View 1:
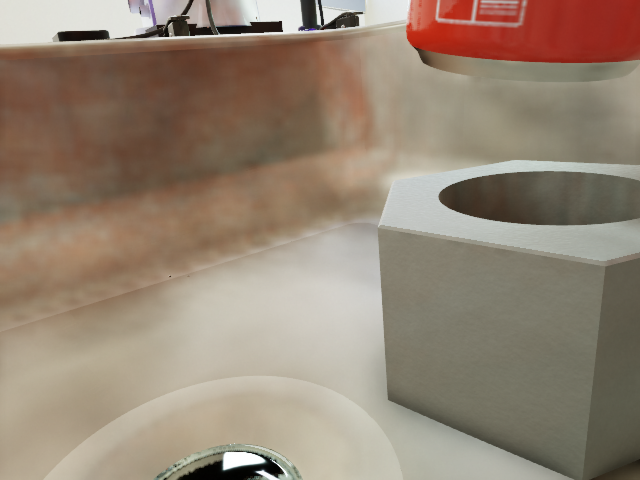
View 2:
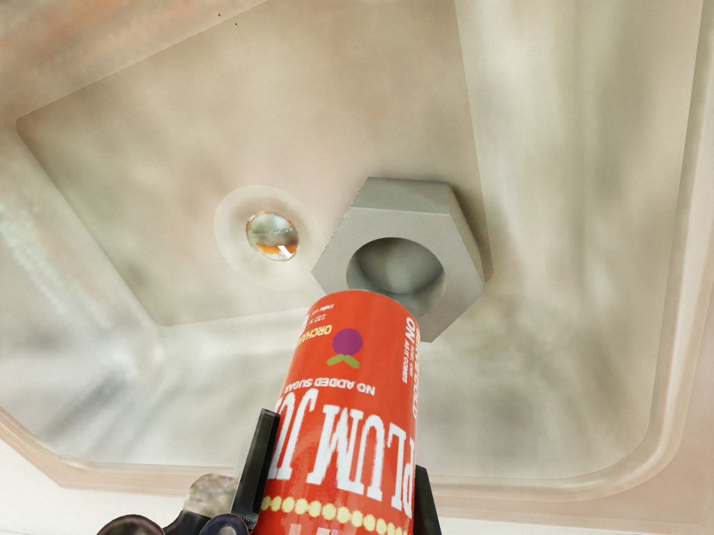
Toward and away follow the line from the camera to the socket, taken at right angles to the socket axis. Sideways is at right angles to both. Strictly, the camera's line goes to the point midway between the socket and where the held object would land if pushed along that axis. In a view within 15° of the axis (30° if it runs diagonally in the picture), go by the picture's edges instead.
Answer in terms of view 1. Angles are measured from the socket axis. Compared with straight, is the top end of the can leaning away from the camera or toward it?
Toward

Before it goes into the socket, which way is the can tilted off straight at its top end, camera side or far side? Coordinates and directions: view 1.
Camera side

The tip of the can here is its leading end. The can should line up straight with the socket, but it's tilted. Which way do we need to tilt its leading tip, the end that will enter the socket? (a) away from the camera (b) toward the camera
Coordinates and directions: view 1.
b

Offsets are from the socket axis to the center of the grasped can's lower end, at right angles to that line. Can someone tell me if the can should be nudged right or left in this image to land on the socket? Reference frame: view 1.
It should be nudged right.

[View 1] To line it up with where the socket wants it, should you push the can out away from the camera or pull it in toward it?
Push out

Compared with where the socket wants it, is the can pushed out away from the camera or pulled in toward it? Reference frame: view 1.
Pulled in

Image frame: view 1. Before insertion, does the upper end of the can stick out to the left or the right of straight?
right
